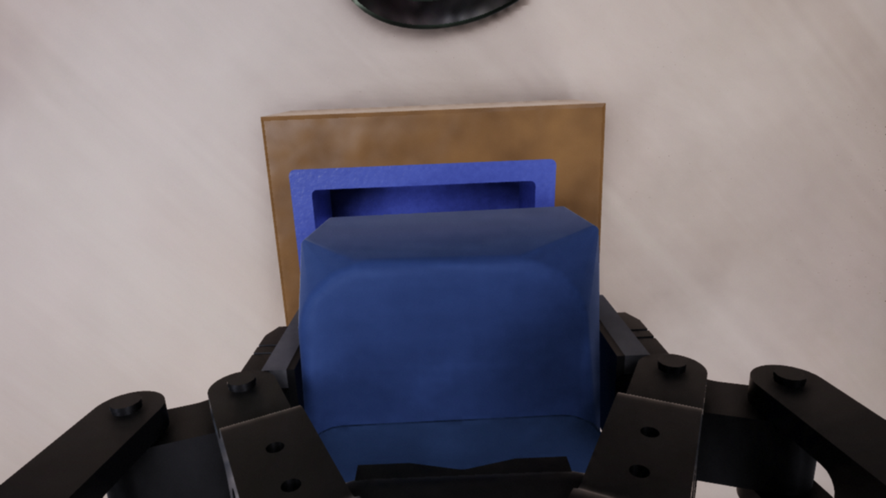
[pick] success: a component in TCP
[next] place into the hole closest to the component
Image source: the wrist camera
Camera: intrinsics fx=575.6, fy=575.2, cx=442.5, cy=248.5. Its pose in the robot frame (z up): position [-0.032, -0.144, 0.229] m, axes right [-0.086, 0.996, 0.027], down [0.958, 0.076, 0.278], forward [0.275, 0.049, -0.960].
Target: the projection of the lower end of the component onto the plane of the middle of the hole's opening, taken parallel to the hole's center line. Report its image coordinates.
[449, 303]
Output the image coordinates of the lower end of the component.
[452, 327]
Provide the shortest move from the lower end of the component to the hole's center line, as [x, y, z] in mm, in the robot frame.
[-2.9, -6.8, 0.0]
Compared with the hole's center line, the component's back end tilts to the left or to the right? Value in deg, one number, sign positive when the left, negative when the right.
0.6
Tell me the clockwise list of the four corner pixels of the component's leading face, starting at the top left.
[327, 216], [566, 205], [566, 428], [346, 439]
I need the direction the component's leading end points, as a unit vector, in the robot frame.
[0.07, 0.02, -1.00]
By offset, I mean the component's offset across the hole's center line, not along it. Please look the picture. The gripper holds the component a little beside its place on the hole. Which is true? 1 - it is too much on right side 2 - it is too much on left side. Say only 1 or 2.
1
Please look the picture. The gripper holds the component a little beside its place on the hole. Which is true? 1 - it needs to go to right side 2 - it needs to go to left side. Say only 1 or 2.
2
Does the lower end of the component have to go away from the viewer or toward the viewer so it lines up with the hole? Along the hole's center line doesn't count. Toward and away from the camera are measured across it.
Toward
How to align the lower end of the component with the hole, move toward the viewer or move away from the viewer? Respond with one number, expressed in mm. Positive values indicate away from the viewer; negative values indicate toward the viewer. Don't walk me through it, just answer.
-4
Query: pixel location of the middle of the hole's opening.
[428, 292]
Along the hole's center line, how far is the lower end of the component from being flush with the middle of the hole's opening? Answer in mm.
19 mm
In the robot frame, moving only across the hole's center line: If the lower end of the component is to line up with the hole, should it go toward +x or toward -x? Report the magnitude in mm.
-x, 3 mm
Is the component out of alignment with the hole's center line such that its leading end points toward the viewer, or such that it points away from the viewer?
Away
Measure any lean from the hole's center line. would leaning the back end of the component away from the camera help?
yes
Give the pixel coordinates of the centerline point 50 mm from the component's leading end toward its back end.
[459, 414]
